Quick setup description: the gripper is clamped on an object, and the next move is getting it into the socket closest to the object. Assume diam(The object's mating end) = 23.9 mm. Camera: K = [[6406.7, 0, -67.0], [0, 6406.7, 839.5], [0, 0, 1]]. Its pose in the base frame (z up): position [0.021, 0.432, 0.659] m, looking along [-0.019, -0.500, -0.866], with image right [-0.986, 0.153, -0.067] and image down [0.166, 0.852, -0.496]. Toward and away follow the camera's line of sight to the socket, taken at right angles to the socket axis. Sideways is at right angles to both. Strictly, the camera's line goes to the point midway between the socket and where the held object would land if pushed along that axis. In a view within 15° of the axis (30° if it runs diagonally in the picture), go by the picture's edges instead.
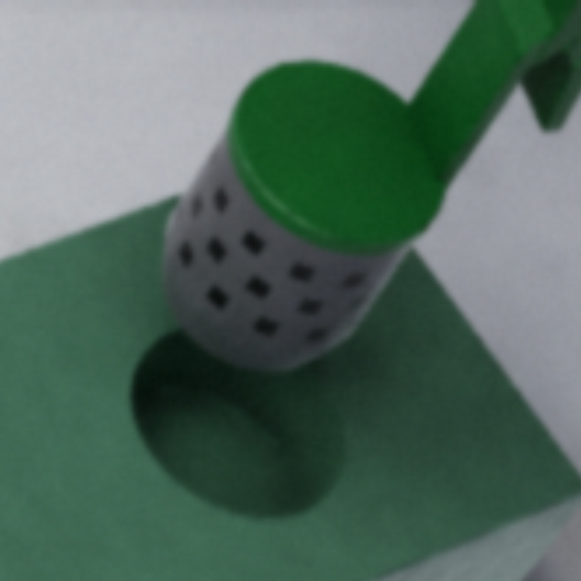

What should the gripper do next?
Move the object 7.1 mm right and 5.8 mm closer to the camera. Then push it straight in.
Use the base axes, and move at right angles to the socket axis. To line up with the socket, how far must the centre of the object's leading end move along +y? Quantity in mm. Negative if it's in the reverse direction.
8.9
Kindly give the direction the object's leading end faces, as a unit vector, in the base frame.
[0.41, 0.00, -0.91]
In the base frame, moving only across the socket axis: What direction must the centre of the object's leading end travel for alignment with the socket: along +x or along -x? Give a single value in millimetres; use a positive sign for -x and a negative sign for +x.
1.9
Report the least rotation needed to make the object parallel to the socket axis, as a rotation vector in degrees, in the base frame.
[-1, 0, 0]
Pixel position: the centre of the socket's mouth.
(238, 420)
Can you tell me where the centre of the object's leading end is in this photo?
(244, 299)
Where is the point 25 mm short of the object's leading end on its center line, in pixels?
(332, 164)
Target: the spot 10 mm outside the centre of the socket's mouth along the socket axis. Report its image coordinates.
(273, 370)
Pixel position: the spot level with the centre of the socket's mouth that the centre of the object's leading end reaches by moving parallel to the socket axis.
(207, 354)
